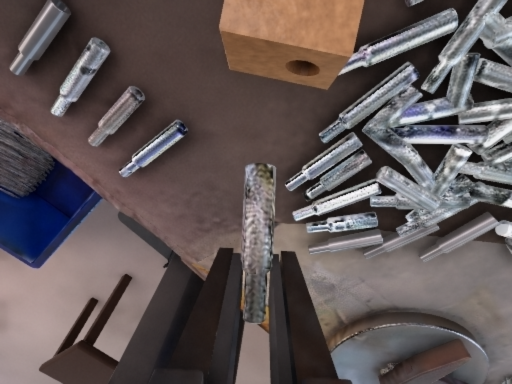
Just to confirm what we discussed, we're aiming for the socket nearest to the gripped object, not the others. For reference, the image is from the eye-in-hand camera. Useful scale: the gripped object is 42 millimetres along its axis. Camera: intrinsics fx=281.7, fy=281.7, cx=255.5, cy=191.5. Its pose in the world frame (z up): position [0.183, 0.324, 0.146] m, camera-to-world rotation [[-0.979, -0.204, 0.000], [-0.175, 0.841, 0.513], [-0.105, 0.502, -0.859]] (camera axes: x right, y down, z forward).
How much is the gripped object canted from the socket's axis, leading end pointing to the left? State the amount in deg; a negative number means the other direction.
9
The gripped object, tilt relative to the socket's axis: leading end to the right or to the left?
left
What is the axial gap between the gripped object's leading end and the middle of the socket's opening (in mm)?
29
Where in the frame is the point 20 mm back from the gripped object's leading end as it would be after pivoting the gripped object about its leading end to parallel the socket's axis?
(246, 234)
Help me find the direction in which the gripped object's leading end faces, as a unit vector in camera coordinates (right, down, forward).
[0.04, -0.99, 0.14]
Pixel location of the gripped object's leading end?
(260, 166)
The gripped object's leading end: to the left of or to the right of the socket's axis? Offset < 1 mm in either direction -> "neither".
left
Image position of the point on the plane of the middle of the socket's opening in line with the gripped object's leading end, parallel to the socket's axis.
(281, 66)
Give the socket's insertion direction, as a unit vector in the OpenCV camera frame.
[0.20, -0.98, -0.03]
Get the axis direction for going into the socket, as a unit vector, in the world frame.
[0.00, -0.87, -0.49]
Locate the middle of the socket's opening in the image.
(302, 68)
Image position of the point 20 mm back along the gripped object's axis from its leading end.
(257, 236)
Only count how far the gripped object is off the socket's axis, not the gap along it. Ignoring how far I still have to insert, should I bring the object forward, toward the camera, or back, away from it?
I should bring it forward.
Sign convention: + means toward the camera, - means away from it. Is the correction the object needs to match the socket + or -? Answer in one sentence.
The correction is +.
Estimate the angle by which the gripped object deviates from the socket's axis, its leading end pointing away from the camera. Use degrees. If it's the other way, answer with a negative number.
10
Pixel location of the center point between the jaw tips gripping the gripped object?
(255, 274)
